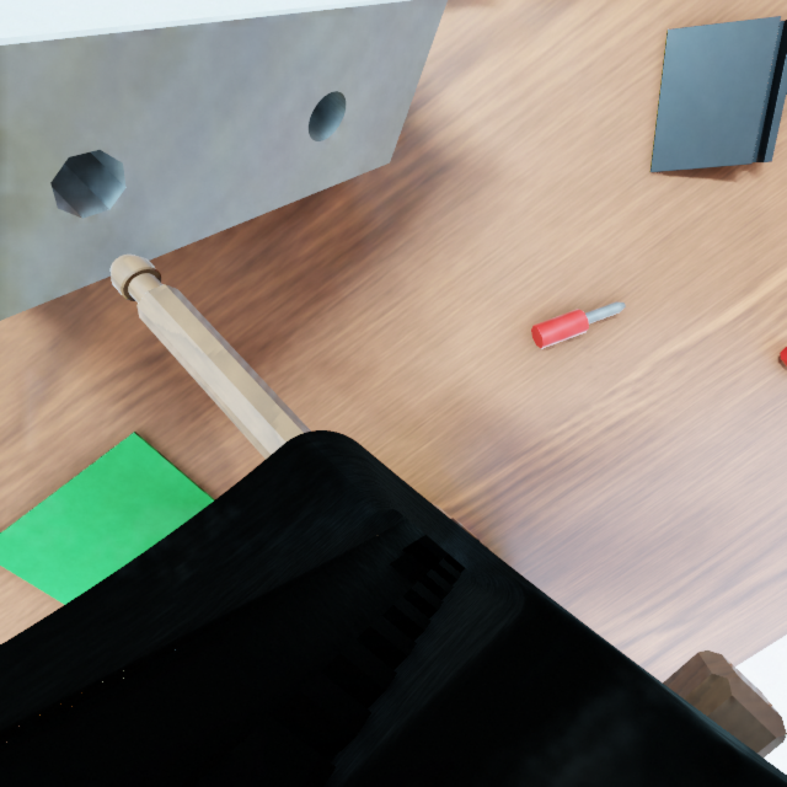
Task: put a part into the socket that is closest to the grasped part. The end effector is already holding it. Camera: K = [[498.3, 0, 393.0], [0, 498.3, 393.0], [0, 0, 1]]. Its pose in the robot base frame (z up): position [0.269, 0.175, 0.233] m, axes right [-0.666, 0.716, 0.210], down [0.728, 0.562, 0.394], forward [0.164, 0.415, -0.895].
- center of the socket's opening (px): (90, 185)
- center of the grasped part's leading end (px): (124, 266)
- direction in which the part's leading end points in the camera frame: [-0.69, -0.68, 0.25]
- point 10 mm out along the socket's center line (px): (123, 218)
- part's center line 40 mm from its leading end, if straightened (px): (264, 409)
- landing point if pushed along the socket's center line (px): (74, 214)

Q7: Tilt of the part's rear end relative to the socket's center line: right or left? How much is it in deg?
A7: left, 1 degree

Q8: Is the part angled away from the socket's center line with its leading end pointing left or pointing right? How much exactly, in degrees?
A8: right, 1 degree

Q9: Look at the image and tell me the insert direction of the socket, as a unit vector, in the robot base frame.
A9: [0.00, -0.83, -0.55]

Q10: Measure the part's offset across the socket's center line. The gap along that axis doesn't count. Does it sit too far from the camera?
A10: Yes.

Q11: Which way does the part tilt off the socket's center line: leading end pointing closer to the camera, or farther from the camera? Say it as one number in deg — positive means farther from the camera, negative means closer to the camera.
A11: 6

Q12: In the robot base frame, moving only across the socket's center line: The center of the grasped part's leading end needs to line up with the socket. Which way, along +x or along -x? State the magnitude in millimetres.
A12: -x, 6.8 mm

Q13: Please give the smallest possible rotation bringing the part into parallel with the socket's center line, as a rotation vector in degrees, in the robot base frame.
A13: [-6, 0, -1]
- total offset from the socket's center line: 6.8 mm
